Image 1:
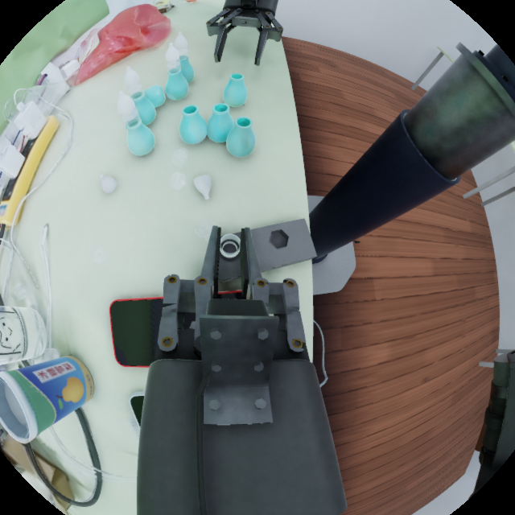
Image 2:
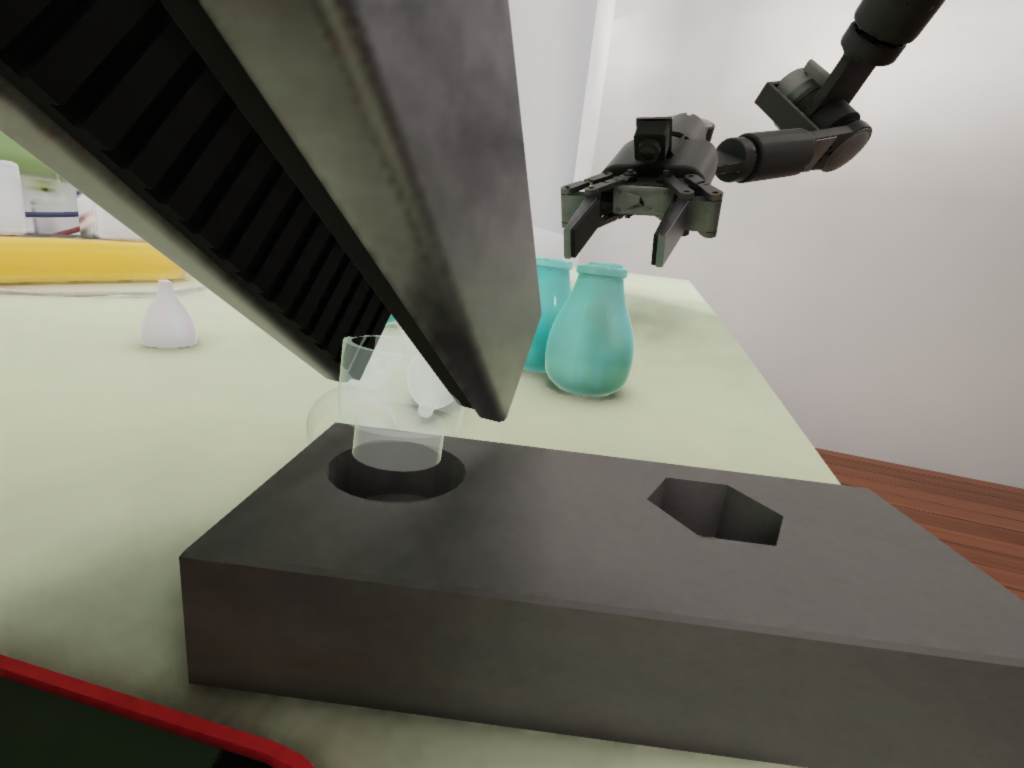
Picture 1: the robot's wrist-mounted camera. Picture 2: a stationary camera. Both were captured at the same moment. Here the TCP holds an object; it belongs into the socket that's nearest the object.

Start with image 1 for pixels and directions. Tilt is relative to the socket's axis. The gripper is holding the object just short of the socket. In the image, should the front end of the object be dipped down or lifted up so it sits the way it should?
up
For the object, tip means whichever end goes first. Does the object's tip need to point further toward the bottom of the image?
No
